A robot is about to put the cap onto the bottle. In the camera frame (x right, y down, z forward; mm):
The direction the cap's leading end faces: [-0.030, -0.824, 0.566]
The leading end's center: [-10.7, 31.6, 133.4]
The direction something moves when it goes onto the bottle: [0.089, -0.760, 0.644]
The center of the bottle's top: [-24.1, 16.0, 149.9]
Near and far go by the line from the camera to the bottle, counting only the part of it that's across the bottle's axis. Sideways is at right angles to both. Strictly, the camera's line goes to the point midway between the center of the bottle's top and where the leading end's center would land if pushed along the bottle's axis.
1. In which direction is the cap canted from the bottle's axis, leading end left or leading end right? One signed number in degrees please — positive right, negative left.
-8
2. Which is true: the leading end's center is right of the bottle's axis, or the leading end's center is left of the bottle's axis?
right
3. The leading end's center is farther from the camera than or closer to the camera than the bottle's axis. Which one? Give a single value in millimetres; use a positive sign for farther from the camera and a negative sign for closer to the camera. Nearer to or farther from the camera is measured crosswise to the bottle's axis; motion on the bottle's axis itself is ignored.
-5
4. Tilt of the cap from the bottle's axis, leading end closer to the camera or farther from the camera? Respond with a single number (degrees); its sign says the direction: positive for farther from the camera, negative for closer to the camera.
-4
